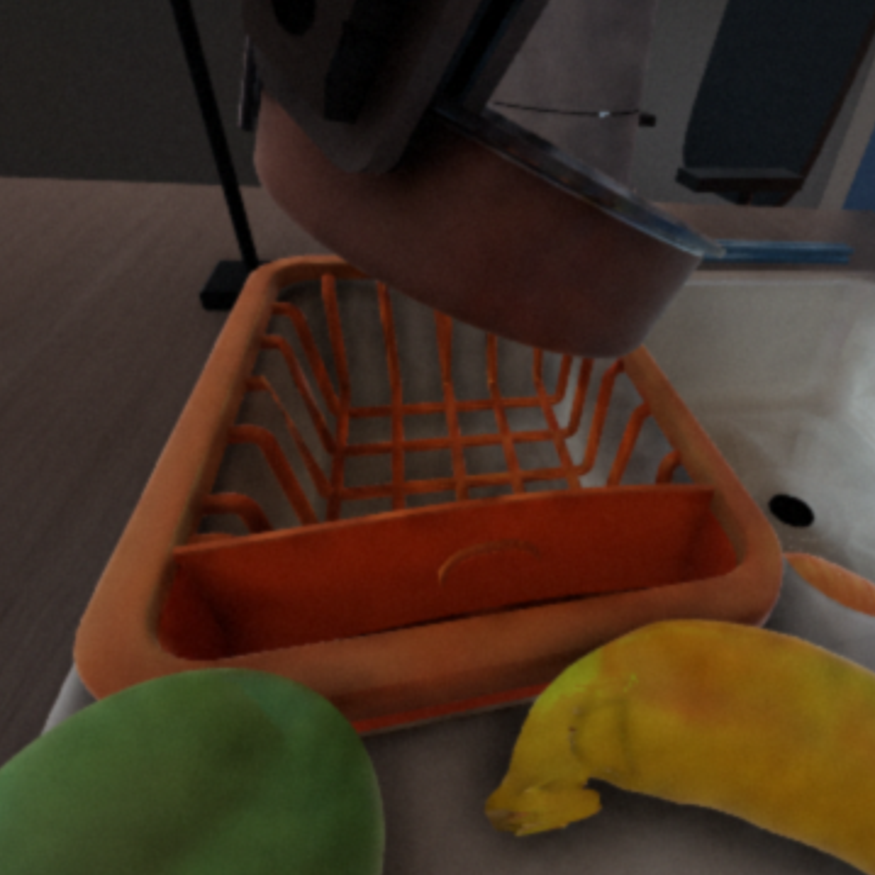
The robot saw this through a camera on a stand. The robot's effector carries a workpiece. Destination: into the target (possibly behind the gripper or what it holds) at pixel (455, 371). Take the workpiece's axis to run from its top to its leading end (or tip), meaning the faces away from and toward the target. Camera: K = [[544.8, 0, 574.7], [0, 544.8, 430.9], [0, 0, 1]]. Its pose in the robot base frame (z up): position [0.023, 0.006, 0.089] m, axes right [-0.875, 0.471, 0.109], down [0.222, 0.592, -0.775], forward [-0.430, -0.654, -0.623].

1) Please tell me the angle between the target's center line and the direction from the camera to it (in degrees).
57°
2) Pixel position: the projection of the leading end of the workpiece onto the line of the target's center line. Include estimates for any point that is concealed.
(451, 265)
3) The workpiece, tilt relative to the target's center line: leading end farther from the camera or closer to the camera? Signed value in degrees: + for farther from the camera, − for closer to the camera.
-7
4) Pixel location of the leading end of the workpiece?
(468, 261)
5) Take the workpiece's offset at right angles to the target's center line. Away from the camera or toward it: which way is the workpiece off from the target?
away
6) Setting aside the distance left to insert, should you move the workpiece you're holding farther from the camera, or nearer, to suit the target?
Nearer
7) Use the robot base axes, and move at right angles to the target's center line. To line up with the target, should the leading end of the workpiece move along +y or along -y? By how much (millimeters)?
+y, 1.3 mm
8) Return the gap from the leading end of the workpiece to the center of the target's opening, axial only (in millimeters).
28.5 mm
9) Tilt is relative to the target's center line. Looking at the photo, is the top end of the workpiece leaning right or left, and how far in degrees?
Right, 23°
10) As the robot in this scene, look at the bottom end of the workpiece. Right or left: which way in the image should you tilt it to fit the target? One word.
right
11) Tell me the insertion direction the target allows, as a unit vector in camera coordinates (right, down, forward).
[-0.11, 0.77, 0.62]
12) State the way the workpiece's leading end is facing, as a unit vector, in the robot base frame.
[0.40, -0.02, -0.92]
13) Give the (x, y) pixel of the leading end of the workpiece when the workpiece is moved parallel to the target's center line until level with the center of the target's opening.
(470, 366)
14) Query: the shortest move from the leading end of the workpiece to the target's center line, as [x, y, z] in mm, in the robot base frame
[4.5, 1.3, 0.0]
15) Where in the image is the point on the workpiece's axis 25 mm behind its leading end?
(512, 153)
